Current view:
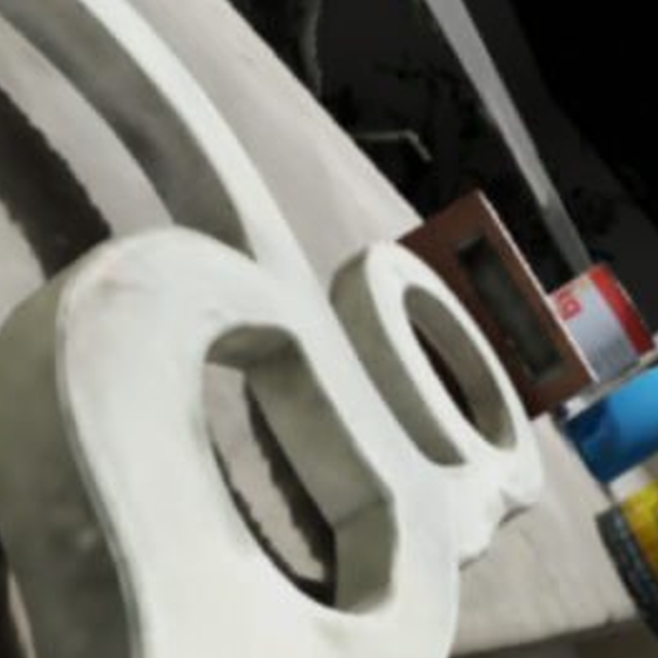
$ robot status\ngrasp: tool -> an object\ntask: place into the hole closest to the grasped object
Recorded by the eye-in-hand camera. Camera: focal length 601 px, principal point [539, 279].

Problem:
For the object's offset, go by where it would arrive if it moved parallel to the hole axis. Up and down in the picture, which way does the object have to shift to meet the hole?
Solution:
Up
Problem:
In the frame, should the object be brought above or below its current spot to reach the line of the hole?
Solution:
Above
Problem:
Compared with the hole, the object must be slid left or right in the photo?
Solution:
Right
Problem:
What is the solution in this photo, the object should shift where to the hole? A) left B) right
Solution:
B
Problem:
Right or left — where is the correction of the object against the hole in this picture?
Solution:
Right
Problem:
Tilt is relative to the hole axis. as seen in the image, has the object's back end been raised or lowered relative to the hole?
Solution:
it's been lowered.
